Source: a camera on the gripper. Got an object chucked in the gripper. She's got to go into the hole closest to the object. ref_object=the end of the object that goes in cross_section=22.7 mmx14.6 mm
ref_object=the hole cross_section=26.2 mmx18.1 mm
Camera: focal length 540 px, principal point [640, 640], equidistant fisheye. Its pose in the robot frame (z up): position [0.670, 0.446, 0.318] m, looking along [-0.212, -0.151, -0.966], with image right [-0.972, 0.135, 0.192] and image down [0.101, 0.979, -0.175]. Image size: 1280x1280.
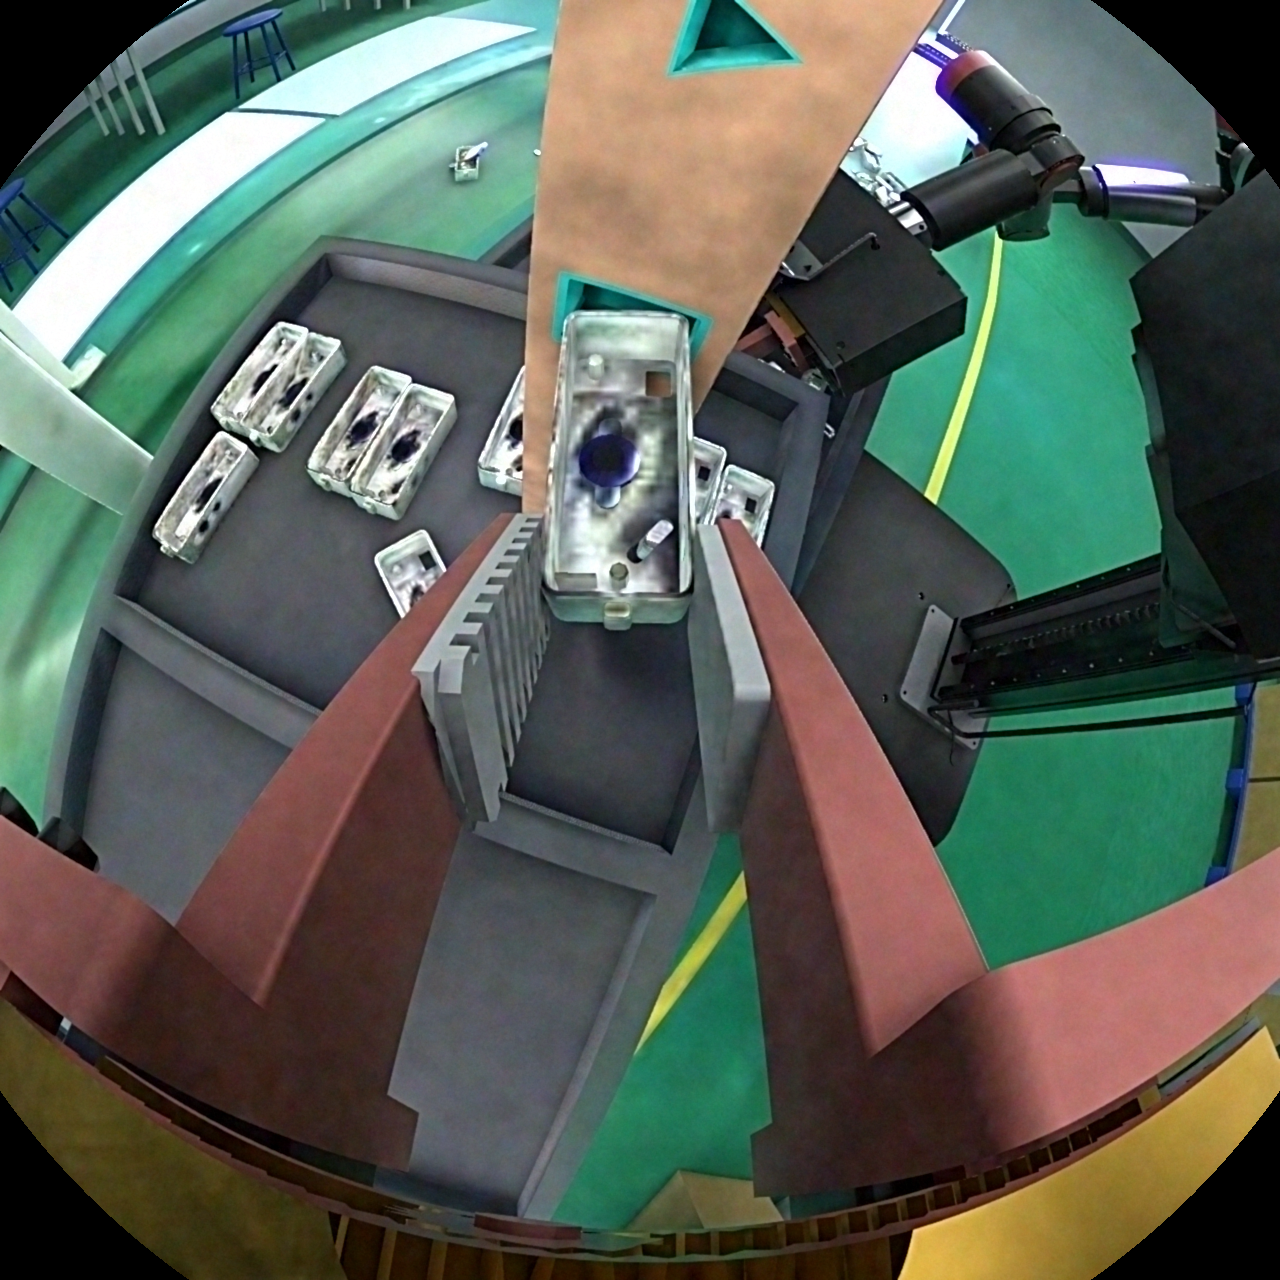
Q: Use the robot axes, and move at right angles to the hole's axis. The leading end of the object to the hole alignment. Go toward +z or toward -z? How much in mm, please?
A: 0.6 mm -z
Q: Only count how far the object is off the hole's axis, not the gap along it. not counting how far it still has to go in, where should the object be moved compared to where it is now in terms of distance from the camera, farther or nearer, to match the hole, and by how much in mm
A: farther, 0.6 mm
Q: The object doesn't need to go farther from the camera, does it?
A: Yes, it does.
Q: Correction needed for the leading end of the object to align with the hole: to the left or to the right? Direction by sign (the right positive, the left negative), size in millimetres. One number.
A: -0.3
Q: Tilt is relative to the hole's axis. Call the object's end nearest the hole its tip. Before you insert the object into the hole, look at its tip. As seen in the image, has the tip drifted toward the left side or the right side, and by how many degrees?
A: The left side, 14 degrees
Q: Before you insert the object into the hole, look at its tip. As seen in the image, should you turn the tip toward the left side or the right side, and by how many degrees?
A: The right side, 14 degrees
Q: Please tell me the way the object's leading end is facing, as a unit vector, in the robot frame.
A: [-0.16, -0.99, -0.02]
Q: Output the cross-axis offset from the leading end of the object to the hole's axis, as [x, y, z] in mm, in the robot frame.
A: [0.3, -0.1, -0.6]
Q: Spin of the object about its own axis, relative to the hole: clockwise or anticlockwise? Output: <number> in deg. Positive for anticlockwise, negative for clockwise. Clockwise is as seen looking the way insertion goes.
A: +10
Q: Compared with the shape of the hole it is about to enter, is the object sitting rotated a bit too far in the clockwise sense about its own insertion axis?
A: No
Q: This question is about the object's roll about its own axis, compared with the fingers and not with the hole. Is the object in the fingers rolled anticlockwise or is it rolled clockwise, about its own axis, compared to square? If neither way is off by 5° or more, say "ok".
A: ok
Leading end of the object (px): [626, 331]
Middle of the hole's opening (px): [626, 328]
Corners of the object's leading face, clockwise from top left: [573, 305], [680, 307], [674, 356], [578, 354]
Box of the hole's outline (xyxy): [560, 278, 702, 375]
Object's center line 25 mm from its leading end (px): [623, 431]
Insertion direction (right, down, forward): [0.26, -0.94, 0.22]
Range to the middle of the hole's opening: 11.3 cm
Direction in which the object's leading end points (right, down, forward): [0.01, -0.98, 0.21]
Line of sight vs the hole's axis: 46°
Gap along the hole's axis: 1.4 mm
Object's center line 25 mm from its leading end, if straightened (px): [588, 426]
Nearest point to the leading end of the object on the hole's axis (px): [624, 332]
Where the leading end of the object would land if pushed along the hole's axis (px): [628, 326]
